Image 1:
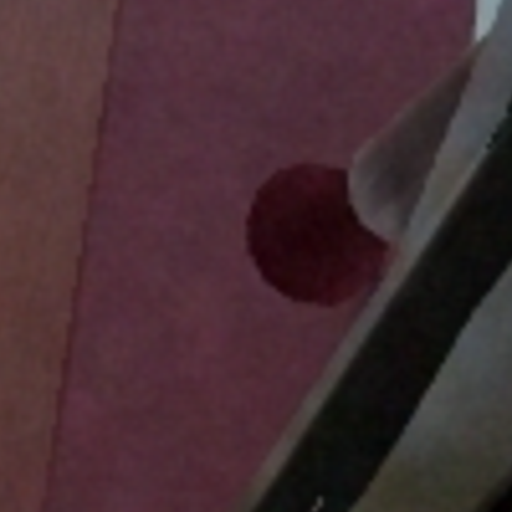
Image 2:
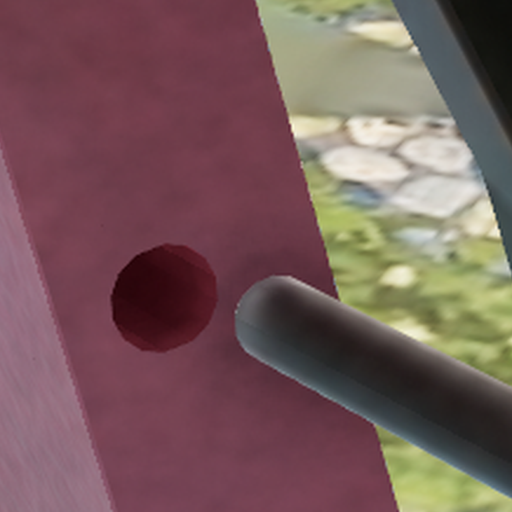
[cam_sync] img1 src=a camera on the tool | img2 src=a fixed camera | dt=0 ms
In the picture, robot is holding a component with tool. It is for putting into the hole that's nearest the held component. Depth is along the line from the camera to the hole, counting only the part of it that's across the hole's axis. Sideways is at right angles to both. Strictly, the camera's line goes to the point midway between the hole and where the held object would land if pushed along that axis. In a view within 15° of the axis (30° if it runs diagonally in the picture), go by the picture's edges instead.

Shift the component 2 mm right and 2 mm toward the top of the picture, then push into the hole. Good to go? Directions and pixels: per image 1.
Yes. It's already straight, so go ahead.
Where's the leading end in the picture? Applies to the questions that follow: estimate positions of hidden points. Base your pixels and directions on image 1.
(393, 194)
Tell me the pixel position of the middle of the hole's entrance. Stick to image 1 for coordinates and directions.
(317, 233)
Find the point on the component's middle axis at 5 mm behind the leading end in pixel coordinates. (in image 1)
(425, 168)
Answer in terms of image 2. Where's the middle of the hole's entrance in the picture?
(164, 298)
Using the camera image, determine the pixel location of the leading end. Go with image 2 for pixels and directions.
(266, 313)
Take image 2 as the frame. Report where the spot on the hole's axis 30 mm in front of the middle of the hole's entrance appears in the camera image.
(337, 398)
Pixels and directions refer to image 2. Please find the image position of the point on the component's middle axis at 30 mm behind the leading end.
(468, 426)
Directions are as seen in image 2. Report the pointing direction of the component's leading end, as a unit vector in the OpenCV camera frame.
[-0.33, -0.22, 0.92]
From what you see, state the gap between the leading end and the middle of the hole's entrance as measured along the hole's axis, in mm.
17 mm
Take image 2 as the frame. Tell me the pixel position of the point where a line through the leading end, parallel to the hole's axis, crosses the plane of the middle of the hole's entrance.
(172, 261)
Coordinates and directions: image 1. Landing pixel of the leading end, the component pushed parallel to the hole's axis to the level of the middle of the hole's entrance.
(289, 271)
